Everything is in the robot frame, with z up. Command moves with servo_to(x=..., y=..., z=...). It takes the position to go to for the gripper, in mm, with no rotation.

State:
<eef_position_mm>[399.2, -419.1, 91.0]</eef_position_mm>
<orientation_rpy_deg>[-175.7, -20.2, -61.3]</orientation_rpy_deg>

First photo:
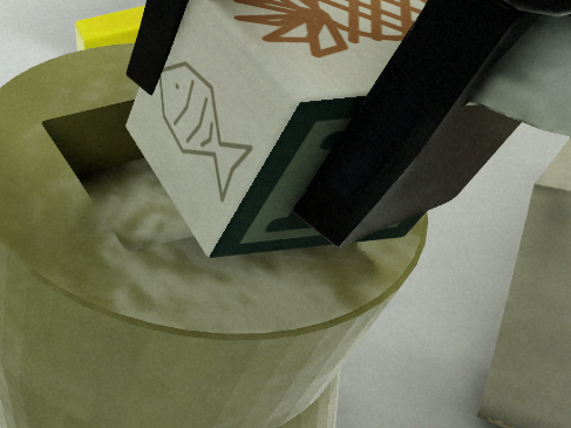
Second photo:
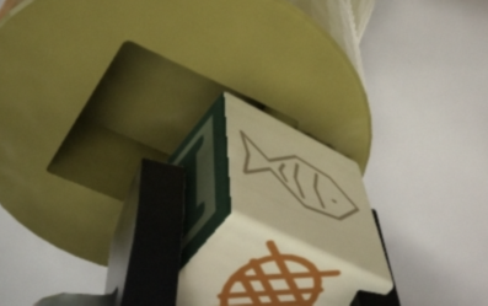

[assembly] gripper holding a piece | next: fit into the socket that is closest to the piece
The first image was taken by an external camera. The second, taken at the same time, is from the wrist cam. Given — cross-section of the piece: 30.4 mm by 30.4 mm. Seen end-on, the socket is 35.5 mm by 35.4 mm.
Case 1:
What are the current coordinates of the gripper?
[399.2, -419.1, 91.0]

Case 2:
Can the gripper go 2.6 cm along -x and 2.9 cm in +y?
servo_to(x=373.2, y=-390.1, z=91.0)
